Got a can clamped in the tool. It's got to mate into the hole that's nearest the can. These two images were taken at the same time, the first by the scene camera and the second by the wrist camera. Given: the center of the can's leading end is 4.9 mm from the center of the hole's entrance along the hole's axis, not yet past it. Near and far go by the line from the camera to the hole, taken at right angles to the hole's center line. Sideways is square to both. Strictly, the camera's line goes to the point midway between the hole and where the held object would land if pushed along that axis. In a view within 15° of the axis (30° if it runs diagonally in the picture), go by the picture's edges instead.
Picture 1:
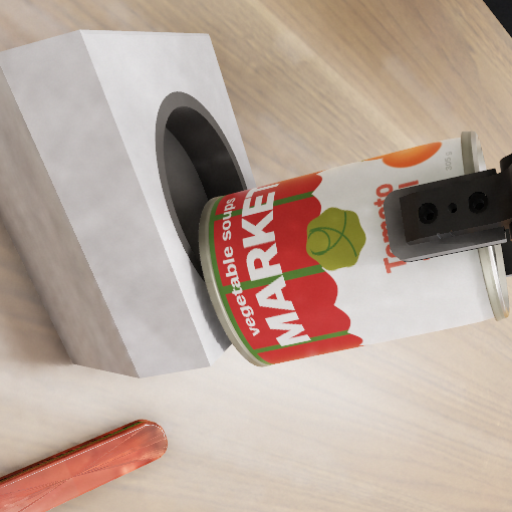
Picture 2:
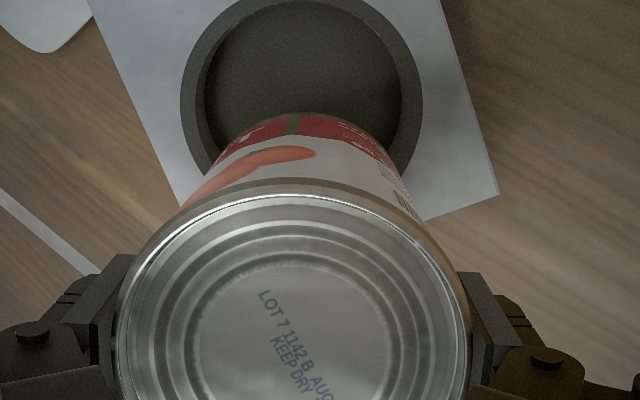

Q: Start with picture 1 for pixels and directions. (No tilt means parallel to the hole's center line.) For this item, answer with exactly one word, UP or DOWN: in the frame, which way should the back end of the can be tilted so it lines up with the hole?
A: DOWN
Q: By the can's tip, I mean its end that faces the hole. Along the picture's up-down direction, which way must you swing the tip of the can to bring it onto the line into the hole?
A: Upward
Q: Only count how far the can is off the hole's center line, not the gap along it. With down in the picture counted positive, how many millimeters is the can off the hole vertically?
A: 31.9 mm
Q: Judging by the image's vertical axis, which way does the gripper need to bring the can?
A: Up
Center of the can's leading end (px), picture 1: [242, 284]
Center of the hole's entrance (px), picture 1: [213, 202]
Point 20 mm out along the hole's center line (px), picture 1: [261, 192]
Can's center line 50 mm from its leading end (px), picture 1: [361, 257]
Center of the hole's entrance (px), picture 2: [301, 112]
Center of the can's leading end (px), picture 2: [304, 213]
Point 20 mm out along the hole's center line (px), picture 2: [299, 123]
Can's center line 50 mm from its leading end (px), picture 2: [300, 266]
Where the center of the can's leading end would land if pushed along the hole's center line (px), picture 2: [305, 209]
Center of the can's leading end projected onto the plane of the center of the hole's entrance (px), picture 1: [231, 286]
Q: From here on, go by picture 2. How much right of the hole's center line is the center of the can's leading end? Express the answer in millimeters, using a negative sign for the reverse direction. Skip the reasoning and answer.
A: +1.0
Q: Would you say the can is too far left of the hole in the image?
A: No
